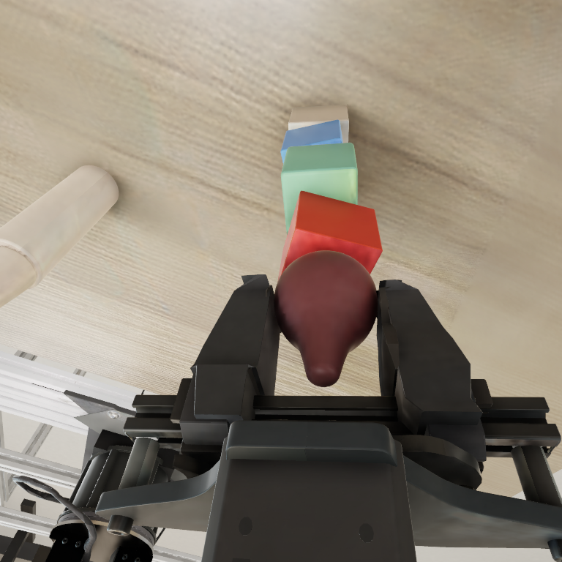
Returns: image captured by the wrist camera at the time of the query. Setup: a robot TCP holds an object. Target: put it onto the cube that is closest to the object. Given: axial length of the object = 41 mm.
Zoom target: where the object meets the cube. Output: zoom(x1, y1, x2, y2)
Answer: zoom(190, 170, 440, 420)
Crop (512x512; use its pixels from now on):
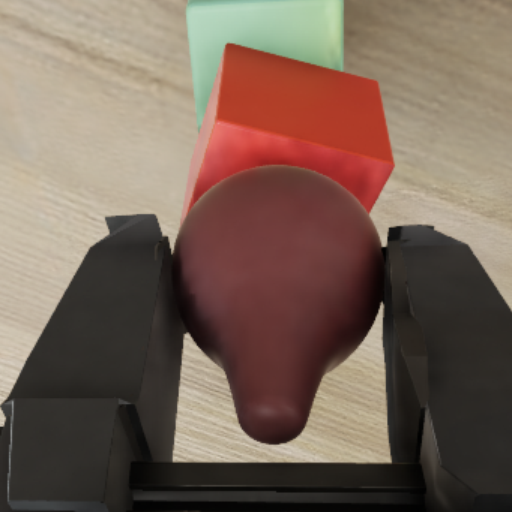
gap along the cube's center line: 6.8 mm
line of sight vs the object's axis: 35.1°
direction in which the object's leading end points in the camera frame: [0.11, -0.56, 0.82]
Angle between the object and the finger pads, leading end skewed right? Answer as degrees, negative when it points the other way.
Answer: 0.2
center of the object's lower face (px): (277, 238)
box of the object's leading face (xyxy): [188, 160, 369, 307]
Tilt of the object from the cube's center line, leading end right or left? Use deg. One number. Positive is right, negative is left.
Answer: 0.7
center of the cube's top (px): (278, 213)
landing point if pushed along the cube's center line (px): (278, 214)
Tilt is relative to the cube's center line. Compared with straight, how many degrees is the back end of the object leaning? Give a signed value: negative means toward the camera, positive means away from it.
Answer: -2.8°
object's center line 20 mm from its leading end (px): (275, 319)
